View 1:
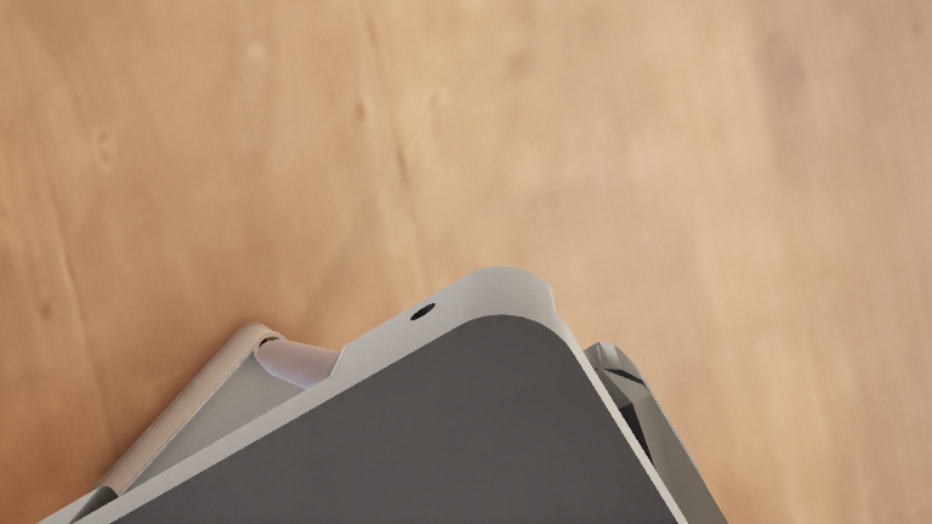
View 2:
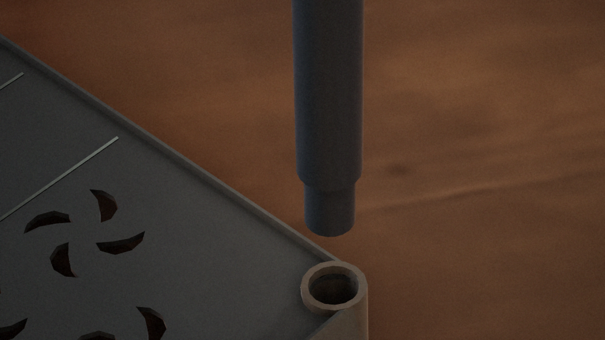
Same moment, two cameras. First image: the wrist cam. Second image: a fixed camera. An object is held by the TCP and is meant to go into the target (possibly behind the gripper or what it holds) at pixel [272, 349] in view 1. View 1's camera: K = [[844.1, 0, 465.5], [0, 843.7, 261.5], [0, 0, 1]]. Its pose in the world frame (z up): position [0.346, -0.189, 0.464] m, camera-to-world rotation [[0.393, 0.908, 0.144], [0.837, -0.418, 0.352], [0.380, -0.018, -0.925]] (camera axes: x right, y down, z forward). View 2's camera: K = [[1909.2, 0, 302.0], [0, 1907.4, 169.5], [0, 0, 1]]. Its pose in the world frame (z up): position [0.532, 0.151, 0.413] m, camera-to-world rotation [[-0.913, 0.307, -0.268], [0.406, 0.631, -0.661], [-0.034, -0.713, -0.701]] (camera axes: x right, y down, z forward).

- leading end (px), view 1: [271, 354]
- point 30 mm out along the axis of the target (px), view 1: [284, 355]
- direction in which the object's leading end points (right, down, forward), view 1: [-0.41, 0.03, 0.91]
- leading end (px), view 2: [329, 217]
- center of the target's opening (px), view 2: [334, 285]
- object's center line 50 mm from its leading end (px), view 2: [328, 68]
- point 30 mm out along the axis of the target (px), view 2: [331, 200]
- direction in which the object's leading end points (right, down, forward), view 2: [0.02, 0.69, 0.73]
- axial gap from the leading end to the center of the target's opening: 20.2 mm
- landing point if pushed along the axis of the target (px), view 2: [331, 273]
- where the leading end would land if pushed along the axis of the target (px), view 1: [264, 351]
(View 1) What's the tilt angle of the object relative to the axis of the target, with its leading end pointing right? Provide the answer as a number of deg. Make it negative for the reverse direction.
-2
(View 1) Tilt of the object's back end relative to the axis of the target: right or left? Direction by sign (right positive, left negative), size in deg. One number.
2
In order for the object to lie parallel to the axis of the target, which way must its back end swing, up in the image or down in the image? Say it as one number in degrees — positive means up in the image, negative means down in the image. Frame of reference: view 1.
-1
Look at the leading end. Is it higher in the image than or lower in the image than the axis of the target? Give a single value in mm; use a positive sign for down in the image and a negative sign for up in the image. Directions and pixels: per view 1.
0.6
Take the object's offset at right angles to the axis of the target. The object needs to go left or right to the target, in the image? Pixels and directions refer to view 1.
Right
